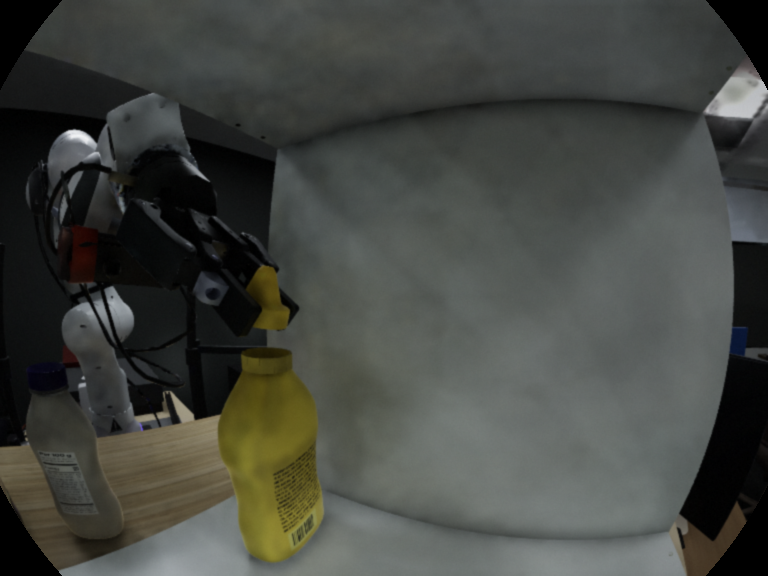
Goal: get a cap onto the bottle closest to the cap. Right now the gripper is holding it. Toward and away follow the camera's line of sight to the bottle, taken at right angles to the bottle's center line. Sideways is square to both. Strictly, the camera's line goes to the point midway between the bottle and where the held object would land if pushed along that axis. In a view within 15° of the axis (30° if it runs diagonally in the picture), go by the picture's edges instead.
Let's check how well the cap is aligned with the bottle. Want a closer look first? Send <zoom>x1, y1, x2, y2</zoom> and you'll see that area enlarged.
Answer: <zoom>190, 240, 350, 400</zoom>
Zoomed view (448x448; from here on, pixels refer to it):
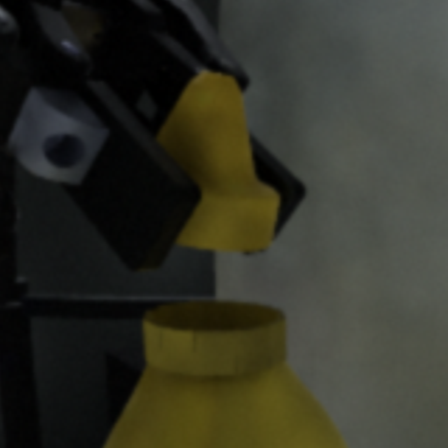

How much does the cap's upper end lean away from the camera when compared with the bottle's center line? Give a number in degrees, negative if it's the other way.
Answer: -5

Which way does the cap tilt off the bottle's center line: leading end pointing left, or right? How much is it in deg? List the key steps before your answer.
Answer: Leading end at (190, 228)
30 mm back along its center line: (213, 96)
If it were straight, that would be at (191, 94)
The difference has a component of 22.1 px right
At about 4.37 px/mm, that's 22.1 / 4.37 = 5.1 mm
Its upper end leans asin(5.1 / 30) = 10° that way, so its leading end points left
=> Left, 10°
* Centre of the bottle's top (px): (214, 314)
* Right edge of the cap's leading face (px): (271, 242)
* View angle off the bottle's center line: 78°
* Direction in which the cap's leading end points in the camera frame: [-0.21, 0.98, 0.01]
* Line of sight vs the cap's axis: 78°
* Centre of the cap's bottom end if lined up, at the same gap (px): (212, 231)
